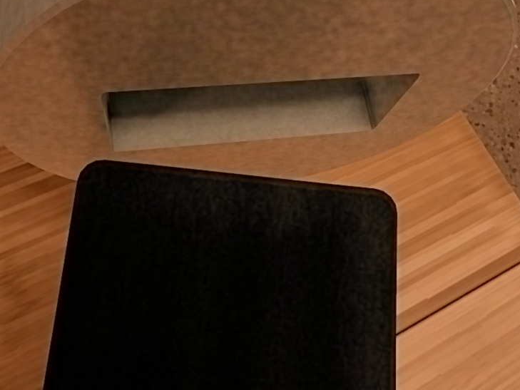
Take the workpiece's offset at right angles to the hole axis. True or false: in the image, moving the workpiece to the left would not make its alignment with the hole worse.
False
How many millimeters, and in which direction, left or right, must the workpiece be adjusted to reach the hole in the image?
6.9 mm, right
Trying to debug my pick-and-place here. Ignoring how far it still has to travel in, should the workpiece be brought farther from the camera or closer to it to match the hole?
Closer
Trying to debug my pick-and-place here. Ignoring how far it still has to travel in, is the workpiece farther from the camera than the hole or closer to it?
Farther
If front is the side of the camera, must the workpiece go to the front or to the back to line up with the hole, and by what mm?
To the front, 4.3 mm.
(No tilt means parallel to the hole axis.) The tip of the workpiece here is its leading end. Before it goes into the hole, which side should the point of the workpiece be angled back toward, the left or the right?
It should be angled back toward the left.
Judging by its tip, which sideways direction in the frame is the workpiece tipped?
Right
